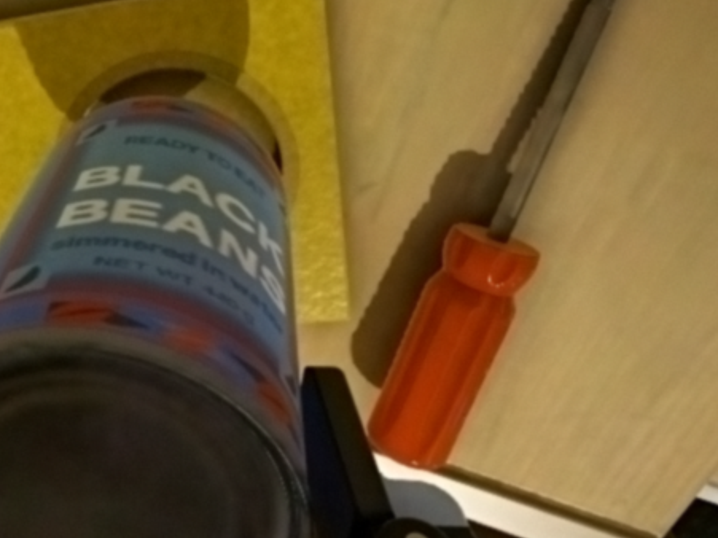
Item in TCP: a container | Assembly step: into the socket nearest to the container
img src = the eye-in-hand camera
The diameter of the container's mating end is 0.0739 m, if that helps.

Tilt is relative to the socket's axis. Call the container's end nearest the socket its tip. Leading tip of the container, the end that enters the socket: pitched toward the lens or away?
Toward the lens

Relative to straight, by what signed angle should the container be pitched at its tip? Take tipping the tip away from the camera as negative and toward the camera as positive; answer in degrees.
-5.3°

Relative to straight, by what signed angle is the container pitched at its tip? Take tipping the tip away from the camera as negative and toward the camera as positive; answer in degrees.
+5.3°

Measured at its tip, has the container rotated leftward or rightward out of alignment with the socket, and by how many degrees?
Leftward, 2.0°

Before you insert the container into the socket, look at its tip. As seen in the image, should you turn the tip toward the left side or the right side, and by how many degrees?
The right side, 2.0 degrees

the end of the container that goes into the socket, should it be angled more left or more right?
right

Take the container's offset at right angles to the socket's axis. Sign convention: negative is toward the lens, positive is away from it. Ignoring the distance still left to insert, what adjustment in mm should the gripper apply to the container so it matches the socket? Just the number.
4.3
